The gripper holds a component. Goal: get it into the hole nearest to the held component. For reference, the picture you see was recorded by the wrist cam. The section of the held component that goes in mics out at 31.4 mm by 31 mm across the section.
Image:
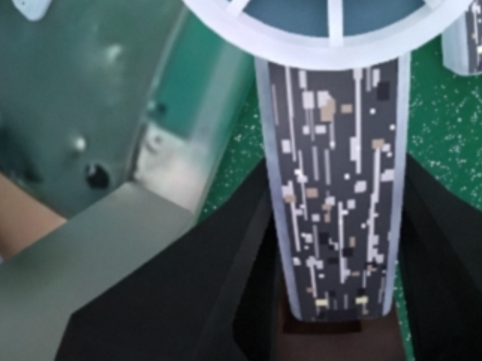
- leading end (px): (339, 284)

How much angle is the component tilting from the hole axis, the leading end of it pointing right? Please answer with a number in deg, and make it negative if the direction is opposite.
1
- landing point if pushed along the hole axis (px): (339, 292)

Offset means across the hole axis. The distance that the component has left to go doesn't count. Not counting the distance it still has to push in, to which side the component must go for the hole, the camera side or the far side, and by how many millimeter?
To the camera side, 1.7 mm.
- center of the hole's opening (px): (320, 296)
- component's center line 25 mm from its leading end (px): (338, 236)
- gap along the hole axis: 4.5 mm

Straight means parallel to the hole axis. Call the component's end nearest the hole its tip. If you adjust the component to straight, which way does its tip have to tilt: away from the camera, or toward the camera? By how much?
Toward the camera, 2 degrees

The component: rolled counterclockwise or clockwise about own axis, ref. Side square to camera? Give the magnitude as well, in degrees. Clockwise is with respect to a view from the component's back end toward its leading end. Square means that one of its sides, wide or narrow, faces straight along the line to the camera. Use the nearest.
1 degree counterclockwise
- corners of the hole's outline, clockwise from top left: (274, 262), (364, 261), (374, 332), (267, 333)
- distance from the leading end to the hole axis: 6.9 mm
